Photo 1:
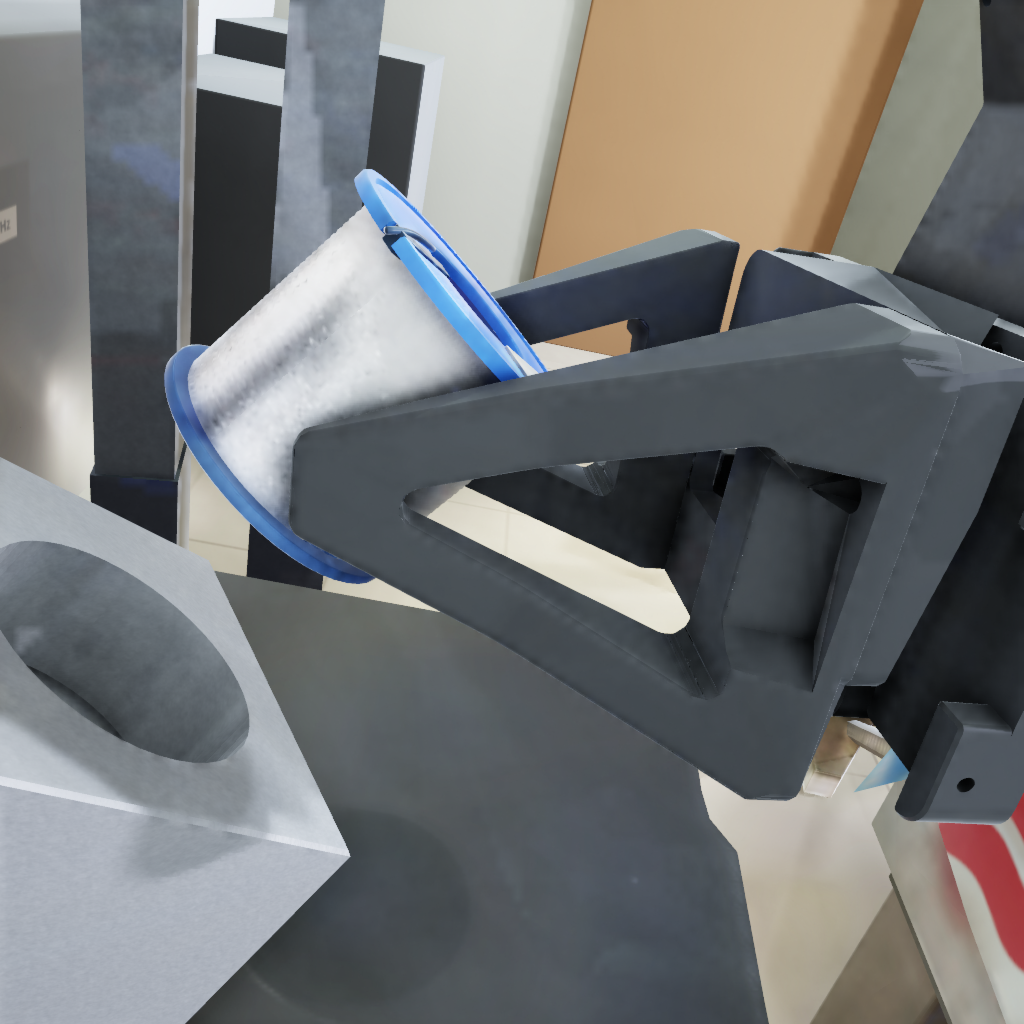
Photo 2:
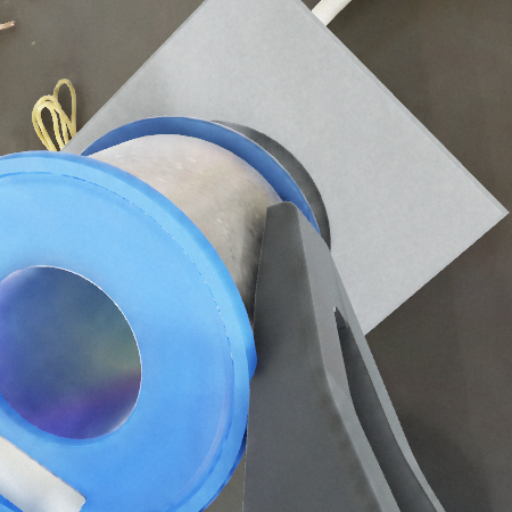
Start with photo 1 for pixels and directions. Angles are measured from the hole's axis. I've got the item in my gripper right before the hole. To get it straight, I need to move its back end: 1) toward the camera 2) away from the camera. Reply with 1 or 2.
2

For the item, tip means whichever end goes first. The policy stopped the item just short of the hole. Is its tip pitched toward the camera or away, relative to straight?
Its tip is pitched away from the camera.

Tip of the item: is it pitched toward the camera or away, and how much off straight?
Away, 10°

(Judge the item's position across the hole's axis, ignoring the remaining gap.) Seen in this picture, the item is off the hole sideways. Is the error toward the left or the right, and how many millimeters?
Toward the left, 1.9 mm

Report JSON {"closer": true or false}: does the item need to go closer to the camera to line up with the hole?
{"closer": true}

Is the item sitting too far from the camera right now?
Yes

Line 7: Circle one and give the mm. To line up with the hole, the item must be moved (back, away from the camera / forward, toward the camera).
Forward, toward the camera, 3.0 mm

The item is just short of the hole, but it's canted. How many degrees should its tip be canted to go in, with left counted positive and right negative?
-6°

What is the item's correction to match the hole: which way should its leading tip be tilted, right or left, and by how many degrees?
Right, 6 degrees

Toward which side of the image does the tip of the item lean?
Left
